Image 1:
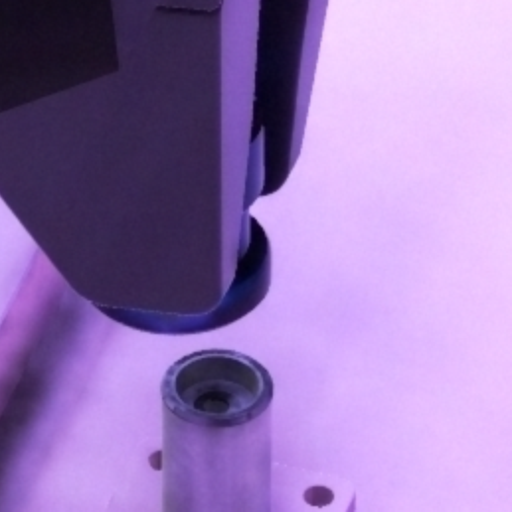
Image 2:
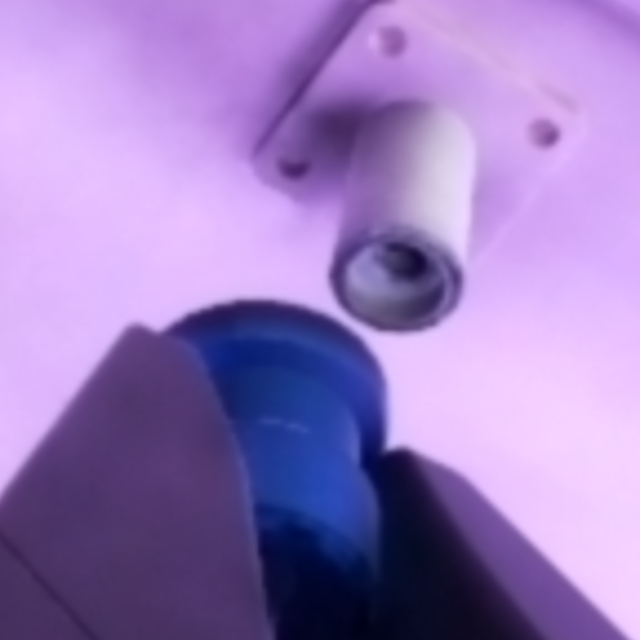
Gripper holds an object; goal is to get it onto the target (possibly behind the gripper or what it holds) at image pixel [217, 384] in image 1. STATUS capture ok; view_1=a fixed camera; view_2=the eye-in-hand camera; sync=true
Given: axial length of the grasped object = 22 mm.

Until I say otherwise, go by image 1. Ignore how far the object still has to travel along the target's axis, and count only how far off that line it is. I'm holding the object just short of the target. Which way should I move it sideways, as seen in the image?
Right.

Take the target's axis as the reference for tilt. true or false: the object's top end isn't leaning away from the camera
false

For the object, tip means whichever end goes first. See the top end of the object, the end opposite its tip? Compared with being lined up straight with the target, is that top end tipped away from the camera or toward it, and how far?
Away from the camera, 5.5 degrees.

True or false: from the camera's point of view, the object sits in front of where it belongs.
True

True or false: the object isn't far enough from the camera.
True
